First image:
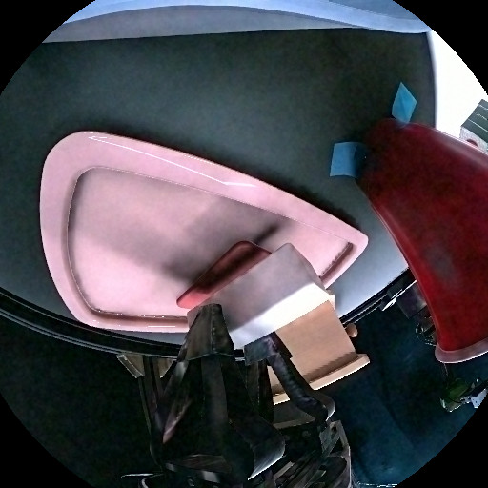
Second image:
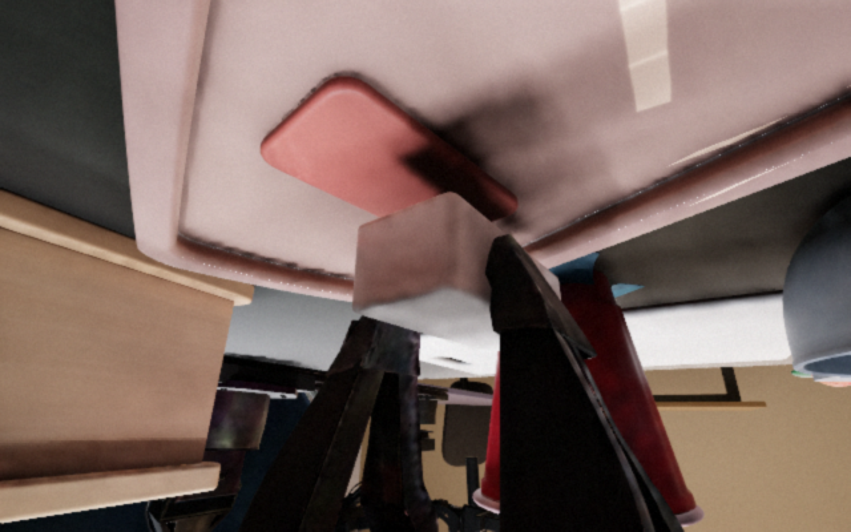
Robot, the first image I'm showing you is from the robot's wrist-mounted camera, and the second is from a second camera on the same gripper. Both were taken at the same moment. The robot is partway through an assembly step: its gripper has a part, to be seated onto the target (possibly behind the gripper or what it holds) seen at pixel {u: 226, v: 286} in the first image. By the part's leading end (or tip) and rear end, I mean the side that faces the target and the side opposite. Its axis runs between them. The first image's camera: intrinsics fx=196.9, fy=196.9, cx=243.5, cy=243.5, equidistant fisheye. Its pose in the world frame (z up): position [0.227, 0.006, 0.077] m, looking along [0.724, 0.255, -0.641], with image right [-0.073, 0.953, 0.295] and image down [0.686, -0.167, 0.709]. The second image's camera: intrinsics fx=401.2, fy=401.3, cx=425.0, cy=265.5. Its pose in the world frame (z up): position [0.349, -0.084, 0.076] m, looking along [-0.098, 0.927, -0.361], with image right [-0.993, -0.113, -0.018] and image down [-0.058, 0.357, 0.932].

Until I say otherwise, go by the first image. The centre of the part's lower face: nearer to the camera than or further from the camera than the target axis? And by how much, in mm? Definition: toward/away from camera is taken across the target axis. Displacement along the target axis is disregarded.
nearer, 21.5 mm
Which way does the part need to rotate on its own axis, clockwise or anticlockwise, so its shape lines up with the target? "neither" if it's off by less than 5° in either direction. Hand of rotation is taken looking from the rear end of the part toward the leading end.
anticlockwise
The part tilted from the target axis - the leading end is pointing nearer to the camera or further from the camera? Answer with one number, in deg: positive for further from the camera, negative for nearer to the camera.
1
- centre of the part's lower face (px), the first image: [246, 288]
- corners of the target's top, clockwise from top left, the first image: [173, 307], [243, 241], [285, 261], [217, 313]
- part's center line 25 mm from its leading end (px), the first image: [260, 328]
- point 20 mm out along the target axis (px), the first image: [234, 312]
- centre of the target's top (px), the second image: [402, 187]
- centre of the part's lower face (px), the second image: [472, 251]
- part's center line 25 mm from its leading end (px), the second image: [475, 329]
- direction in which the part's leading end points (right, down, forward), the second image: [0.00, -0.93, 0.37]
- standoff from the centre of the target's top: 17.1 mm
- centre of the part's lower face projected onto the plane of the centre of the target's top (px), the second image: [471, 204]
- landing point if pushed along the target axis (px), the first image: [237, 264]
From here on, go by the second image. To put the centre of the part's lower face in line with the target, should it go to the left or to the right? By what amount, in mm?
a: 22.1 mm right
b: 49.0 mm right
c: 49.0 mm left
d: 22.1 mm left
d
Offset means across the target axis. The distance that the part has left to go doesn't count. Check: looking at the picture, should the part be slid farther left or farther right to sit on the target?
Farther left
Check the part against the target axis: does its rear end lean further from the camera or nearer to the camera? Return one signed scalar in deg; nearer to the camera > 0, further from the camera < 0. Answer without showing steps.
1
